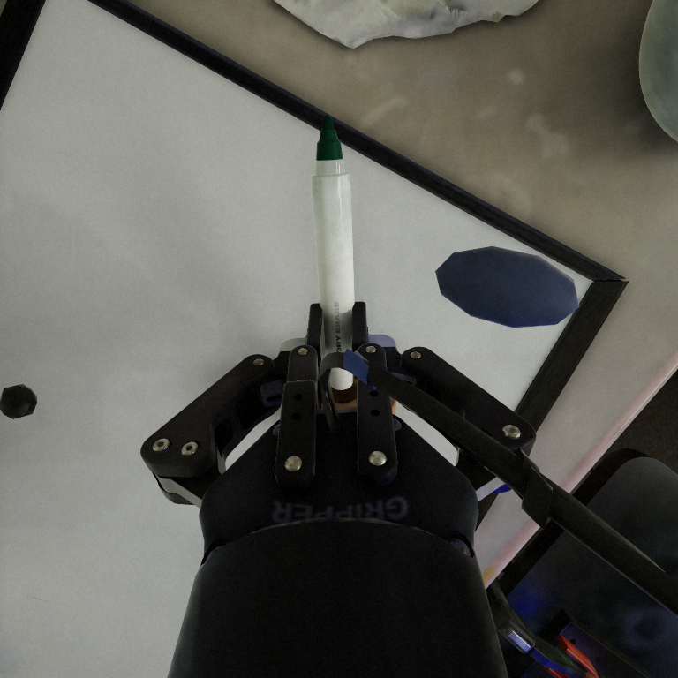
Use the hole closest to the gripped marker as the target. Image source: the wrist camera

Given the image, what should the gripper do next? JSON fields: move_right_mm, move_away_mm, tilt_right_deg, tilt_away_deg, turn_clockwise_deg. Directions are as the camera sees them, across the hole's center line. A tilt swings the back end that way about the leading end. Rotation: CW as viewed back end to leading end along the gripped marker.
{"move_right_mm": 0.5, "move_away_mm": -3.4, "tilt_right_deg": 0, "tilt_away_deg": -6, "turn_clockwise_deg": 0}
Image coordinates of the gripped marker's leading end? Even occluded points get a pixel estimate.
(341, 384)
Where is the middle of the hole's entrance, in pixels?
(342, 390)
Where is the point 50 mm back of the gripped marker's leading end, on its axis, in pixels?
(337, 304)
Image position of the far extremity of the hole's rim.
(341, 379)
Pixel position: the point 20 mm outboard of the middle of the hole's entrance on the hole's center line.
(341, 363)
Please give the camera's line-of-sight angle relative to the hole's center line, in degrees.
48°
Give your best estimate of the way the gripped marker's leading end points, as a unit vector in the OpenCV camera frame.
[0.05, 0.88, 0.47]
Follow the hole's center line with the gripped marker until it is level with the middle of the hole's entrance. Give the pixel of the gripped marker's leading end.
(341, 387)
